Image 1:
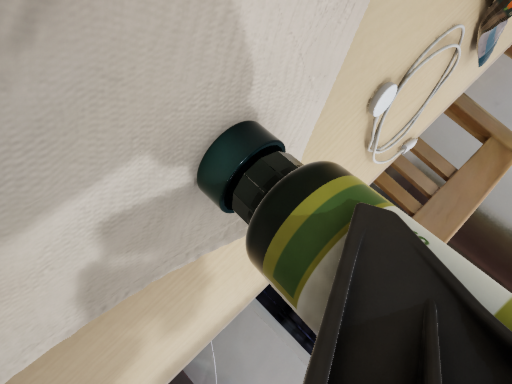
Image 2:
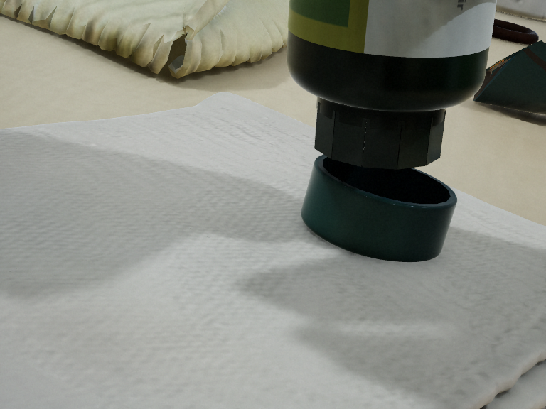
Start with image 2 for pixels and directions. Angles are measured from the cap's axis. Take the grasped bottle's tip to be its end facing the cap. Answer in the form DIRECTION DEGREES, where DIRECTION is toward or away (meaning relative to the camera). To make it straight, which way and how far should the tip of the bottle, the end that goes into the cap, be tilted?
toward 3
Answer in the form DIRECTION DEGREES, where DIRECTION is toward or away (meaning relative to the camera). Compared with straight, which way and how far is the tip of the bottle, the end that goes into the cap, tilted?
away 3
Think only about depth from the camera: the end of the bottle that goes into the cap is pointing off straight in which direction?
Away from the camera
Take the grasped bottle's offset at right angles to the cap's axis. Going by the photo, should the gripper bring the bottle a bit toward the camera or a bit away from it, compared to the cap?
A bit away from the camera, 1 mm.
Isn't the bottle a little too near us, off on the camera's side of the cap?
Yes
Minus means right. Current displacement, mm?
5 mm
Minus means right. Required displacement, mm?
-5 mm
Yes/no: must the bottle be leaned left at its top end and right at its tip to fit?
no
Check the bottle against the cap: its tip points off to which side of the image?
Right
